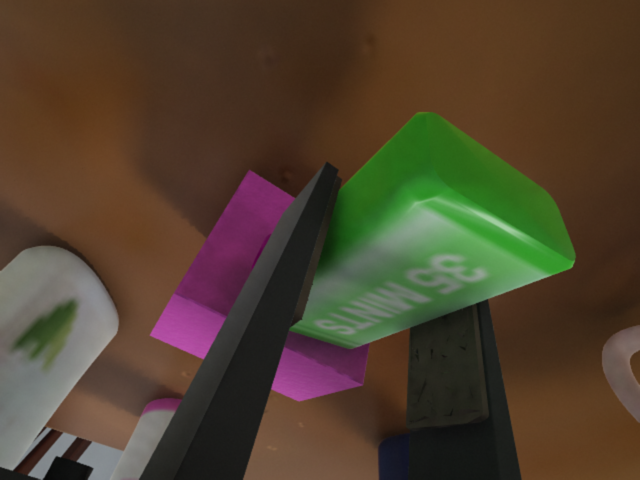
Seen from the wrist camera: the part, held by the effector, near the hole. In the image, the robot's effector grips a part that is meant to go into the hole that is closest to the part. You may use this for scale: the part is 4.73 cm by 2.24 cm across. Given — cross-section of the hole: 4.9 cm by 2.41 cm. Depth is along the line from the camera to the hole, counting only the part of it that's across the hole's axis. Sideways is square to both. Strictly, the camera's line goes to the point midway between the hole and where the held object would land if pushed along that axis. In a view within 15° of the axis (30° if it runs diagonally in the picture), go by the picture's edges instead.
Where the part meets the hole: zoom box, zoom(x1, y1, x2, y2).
zoom(130, 90, 520, 480)
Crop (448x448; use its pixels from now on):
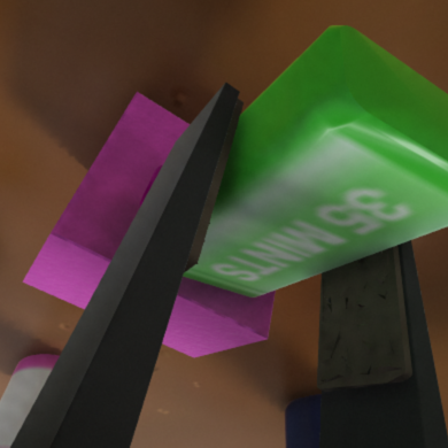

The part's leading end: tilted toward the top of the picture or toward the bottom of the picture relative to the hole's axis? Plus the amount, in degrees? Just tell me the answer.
up, 1 deg

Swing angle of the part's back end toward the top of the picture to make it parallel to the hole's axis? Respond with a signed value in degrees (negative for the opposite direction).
+1

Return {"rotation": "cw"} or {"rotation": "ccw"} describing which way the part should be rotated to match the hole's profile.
{"rotation": "cw"}

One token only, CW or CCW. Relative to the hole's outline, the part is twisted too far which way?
CCW

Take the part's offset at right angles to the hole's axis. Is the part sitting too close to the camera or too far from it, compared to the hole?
Too close

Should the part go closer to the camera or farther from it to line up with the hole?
Farther

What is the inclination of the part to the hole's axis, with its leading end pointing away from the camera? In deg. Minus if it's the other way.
0

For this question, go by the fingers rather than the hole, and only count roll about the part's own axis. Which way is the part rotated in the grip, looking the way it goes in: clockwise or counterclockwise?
counterclockwise

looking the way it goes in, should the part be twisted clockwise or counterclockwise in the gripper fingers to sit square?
clockwise

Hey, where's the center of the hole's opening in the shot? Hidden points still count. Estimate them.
[207, 218]

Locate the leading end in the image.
[204, 251]

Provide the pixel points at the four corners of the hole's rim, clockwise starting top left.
[159, 160], [266, 222], [255, 277], [134, 213]

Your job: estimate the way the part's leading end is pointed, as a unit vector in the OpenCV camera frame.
[-0.52, 0.45, 0.73]

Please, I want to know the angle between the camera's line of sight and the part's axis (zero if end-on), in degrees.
35 deg

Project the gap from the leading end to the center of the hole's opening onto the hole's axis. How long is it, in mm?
1 mm

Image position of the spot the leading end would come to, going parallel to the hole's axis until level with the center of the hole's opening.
[203, 252]

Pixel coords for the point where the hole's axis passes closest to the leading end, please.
[208, 217]
